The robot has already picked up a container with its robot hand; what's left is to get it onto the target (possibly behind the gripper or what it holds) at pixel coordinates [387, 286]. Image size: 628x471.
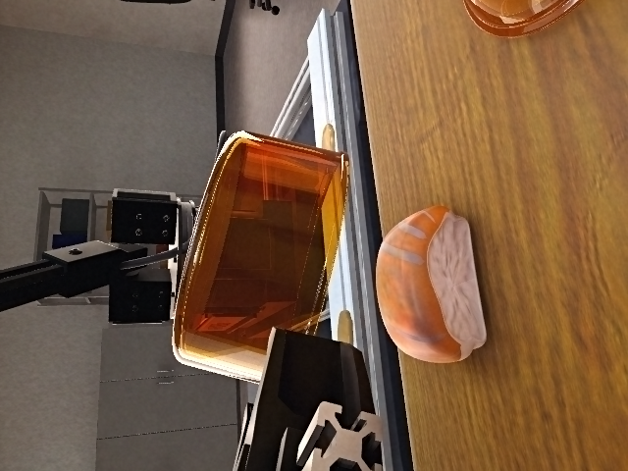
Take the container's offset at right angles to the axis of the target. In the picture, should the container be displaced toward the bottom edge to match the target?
Yes
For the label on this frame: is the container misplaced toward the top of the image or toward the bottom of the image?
Top
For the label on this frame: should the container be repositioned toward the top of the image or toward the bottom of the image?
Bottom
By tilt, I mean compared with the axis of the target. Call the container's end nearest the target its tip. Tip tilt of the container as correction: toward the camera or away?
As correction, the tip should be tilted 13° away from the camera.
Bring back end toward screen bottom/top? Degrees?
Toward screen bottom, 14°
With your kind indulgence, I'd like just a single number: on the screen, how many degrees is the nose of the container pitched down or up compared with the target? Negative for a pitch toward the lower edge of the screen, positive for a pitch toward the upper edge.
-14°
